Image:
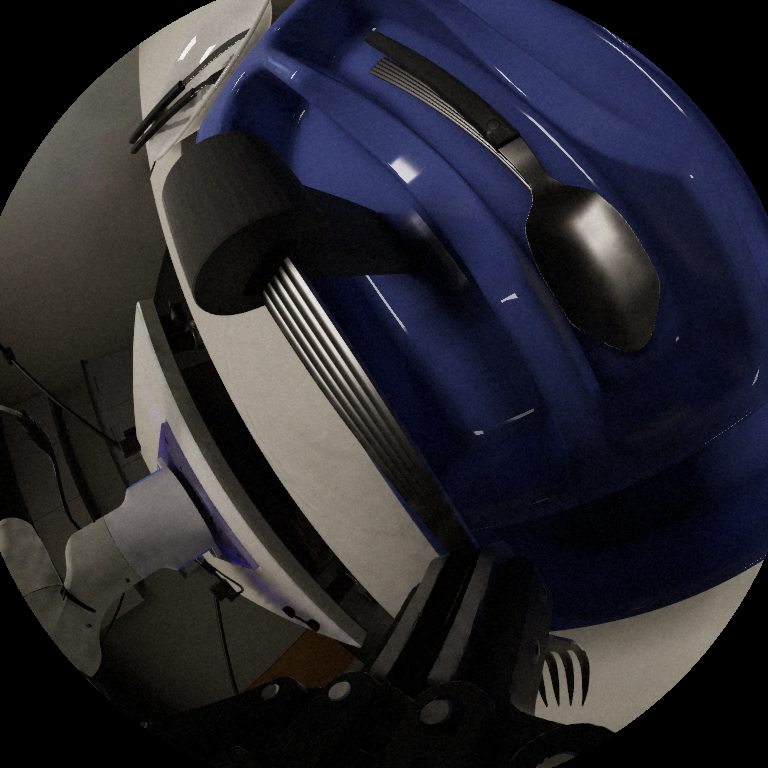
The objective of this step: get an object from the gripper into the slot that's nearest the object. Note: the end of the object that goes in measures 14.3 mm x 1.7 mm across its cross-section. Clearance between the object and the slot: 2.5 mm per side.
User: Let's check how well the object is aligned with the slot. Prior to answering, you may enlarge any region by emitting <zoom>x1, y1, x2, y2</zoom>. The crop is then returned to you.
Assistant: <zoom>130, 160, 480, 510</zoom>
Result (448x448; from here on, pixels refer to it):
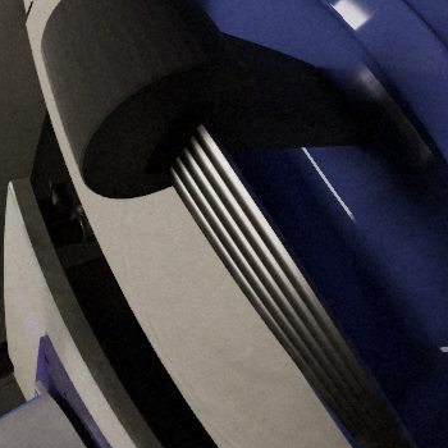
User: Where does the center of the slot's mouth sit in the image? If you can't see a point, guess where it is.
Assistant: [174, 140]
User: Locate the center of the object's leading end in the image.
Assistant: [182, 146]
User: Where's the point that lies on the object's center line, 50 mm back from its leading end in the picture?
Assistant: [346, 385]
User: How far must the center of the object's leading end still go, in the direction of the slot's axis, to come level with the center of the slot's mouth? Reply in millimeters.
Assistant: 1.7 mm
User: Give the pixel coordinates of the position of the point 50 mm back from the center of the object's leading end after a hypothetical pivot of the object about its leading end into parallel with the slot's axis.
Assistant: [332, 394]
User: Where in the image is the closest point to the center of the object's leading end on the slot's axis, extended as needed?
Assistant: [178, 146]
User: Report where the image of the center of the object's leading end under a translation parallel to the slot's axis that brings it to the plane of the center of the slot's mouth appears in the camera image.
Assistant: [178, 140]
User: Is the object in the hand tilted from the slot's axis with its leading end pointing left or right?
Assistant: left
